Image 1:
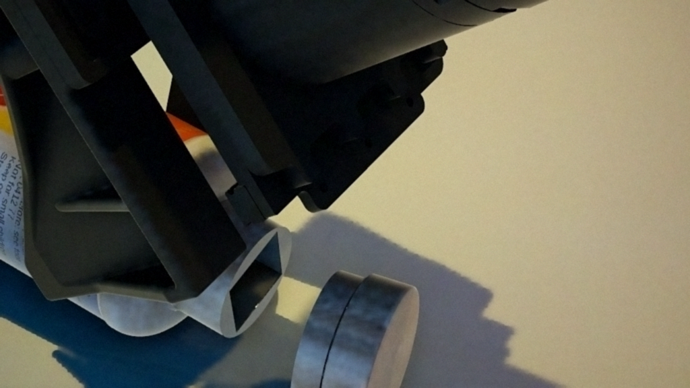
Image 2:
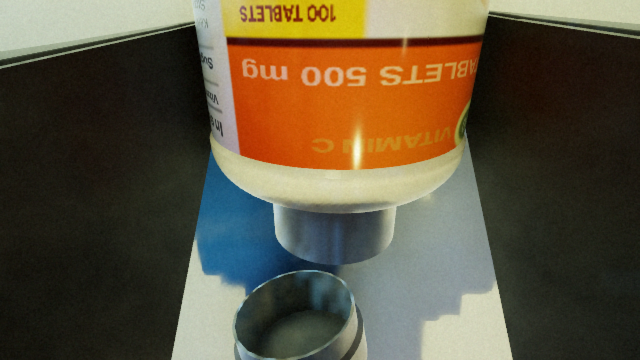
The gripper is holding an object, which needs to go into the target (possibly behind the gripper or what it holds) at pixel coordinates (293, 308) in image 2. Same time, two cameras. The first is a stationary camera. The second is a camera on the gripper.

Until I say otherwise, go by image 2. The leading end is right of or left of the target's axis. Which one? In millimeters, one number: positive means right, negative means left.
16
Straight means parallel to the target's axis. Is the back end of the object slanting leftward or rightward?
It slants rightward.
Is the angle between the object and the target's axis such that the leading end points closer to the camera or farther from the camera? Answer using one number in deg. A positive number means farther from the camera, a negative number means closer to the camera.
7
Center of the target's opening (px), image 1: [320, 341]
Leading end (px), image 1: [256, 282]
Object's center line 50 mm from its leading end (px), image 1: [102, 196]
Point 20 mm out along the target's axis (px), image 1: [245, 317]
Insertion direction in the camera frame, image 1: [0.92, 0.28, -0.26]
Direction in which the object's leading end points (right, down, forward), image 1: [0.84, 0.44, -0.33]
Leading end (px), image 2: [333, 225]
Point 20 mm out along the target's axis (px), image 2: [279, 250]
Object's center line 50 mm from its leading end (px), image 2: [338, 23]
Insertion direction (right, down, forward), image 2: [0.17, 0.92, 0.34]
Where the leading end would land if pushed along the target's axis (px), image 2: [346, 296]
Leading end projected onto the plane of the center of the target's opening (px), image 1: [344, 310]
